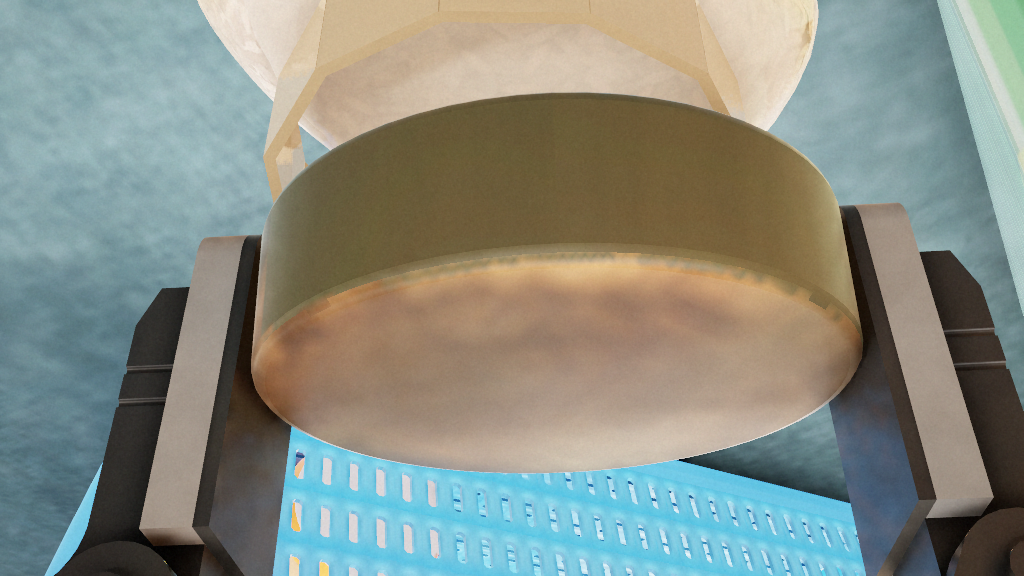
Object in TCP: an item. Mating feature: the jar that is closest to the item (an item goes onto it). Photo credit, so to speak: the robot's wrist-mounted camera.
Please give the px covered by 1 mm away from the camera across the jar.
5.6
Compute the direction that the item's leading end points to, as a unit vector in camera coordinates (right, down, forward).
[-0.03, -0.90, 0.43]
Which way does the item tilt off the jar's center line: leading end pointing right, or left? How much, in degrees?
Left, 1°
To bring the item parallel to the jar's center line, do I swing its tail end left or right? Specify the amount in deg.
Left, 1°
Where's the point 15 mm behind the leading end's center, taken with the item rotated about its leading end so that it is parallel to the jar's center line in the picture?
(553, 360)
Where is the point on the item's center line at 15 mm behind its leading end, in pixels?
(554, 373)
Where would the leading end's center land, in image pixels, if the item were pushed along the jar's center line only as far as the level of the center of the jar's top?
(547, 202)
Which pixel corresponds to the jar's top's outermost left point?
(270, 210)
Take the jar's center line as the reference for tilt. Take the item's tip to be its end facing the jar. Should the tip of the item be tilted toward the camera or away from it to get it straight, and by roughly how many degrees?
Away from the camera, 12°
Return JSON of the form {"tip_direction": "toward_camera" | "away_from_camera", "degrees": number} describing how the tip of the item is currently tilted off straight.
{"tip_direction": "toward_camera", "degrees": 12}
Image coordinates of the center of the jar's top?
(508, 204)
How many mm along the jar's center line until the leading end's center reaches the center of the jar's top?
8.2 mm
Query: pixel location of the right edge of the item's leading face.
(830, 244)
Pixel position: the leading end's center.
(549, 253)
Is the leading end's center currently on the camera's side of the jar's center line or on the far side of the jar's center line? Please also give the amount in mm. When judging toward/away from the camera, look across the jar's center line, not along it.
Camera's side, 0.2 mm
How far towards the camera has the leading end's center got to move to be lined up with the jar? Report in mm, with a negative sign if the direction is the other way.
-0.2
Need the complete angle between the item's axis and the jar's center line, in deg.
12°
